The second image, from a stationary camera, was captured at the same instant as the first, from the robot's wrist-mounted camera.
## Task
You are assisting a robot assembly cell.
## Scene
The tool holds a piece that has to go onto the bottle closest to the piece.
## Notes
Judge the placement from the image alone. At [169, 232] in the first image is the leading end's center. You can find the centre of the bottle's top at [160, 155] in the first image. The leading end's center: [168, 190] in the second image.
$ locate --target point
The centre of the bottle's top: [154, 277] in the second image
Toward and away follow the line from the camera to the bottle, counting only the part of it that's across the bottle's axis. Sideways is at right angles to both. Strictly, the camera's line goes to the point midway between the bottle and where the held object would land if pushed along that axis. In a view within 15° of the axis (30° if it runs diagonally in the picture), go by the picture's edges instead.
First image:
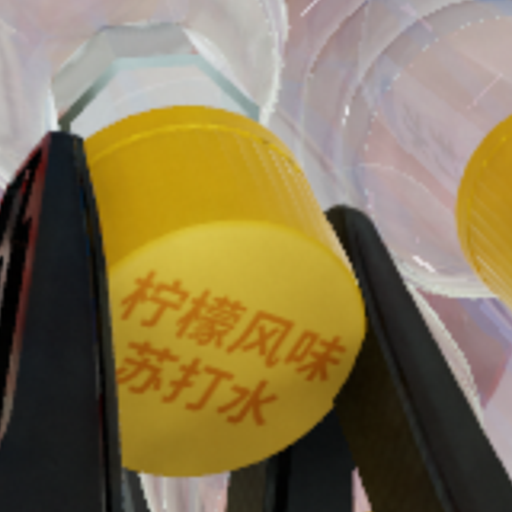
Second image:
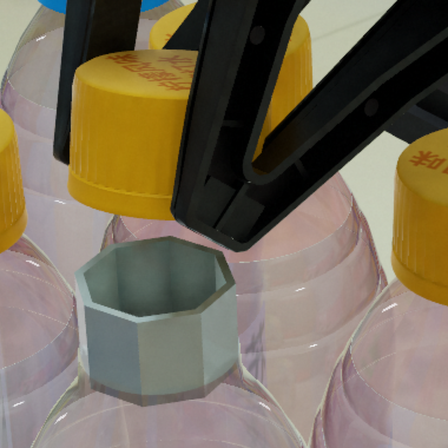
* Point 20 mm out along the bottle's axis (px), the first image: [191, 223]
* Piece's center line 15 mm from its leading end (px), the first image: [205, 330]
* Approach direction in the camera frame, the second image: [0.06, 0.83, 0.55]
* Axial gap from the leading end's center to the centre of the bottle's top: 14.5 mm
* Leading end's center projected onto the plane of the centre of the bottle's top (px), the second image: [173, 270]
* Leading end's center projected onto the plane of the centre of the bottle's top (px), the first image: [150, 182]
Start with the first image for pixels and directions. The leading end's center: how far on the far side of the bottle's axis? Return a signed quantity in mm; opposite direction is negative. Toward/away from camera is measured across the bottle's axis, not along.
2.6
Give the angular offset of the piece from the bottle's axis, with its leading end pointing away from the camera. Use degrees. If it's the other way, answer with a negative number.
-14
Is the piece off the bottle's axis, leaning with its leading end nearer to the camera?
Yes
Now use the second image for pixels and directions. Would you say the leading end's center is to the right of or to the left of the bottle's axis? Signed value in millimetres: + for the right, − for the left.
3.0
